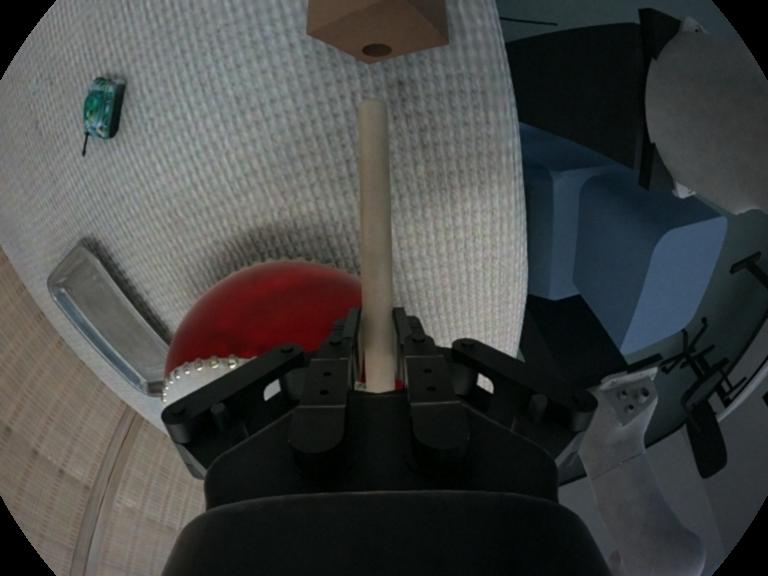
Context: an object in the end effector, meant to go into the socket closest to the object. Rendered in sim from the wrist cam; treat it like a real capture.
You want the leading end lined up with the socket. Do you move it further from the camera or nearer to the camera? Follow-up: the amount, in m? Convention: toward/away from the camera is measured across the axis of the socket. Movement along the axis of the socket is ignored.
further, 0.0009 m
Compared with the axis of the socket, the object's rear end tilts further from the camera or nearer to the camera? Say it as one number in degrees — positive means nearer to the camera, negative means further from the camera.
9
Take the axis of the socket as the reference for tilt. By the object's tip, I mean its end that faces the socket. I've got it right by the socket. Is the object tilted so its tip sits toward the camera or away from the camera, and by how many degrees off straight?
Tip away from the camera, 9°
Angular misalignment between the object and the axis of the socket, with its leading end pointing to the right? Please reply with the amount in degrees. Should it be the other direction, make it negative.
-1
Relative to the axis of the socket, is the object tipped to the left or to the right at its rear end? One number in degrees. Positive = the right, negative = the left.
1
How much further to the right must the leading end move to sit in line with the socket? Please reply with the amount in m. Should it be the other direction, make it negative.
0.0028
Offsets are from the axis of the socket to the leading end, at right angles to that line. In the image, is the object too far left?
Yes
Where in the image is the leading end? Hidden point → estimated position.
(372, 103)
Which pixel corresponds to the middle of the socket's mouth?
(377, 50)
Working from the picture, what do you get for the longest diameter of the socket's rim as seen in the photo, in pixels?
30 px
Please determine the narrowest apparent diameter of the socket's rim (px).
13 px
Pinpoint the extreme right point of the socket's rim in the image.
(392, 50)
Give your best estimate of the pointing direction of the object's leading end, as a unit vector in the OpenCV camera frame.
[-0.03, -0.99, -0.12]
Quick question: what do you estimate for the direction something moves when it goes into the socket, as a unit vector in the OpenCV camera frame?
[-0.02, -0.96, -0.27]
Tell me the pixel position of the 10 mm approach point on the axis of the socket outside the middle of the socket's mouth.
(377, 65)
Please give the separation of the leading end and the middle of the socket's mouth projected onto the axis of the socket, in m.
0.0346 m
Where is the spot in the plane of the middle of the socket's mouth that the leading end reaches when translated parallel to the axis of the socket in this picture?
(372, 49)
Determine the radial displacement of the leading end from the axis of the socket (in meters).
0.0029 m
